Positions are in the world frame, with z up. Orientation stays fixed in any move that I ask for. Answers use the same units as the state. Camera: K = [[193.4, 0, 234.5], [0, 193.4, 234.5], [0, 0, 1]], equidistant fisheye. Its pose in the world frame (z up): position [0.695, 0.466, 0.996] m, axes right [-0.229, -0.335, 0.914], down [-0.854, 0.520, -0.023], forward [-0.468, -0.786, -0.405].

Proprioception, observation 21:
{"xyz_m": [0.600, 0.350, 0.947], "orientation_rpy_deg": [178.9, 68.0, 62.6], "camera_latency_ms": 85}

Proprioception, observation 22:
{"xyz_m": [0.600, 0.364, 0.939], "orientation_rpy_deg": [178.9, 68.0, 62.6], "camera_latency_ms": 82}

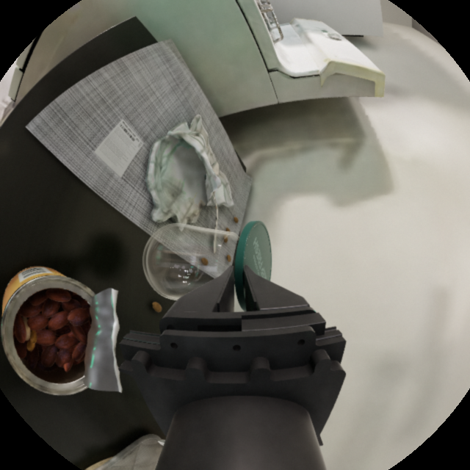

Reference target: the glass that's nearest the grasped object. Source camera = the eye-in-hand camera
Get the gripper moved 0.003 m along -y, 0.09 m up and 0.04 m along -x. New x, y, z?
[0.560, 0.361, 1.029]
